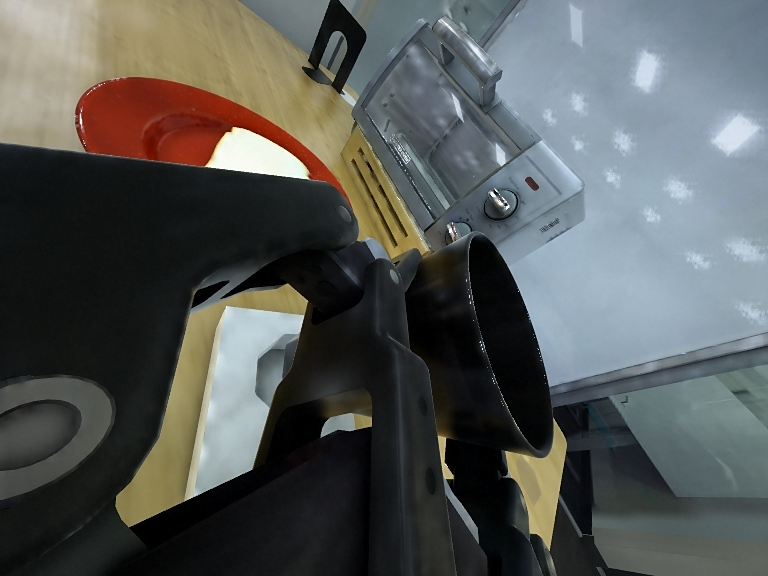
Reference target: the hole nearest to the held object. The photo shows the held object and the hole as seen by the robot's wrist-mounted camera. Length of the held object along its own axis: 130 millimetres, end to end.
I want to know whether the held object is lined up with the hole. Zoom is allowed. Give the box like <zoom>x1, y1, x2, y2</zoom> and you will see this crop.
<zoom>80, 130, 510, 560</zoom>
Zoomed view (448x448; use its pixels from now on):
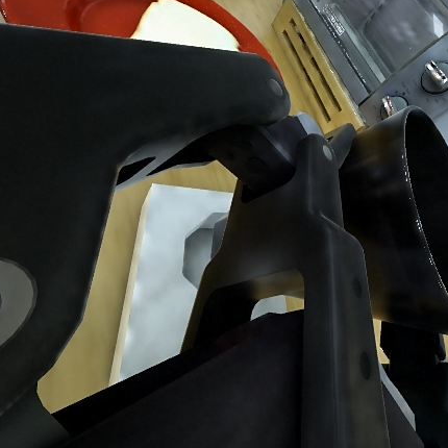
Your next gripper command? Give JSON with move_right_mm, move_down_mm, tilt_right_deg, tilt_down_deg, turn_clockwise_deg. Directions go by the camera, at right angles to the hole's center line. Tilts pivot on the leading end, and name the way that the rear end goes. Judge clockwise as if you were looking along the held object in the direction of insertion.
{"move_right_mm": -7.2, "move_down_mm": 6.2, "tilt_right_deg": -10, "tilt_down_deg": -10, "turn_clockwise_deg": 0}
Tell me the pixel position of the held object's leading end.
(247, 241)
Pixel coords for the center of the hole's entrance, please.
(229, 252)
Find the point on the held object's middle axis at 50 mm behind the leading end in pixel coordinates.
(297, 233)
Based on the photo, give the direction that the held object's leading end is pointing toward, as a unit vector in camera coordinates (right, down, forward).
[-0.74, 0.29, 0.61]
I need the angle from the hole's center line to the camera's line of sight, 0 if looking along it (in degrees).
26 degrees
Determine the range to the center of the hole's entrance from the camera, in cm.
18.0 cm
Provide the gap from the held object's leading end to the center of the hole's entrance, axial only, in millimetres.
8.9 mm
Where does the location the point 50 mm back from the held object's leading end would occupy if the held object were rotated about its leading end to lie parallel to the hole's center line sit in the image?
(286, 214)
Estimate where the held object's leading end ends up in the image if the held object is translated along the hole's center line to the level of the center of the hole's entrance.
(241, 245)
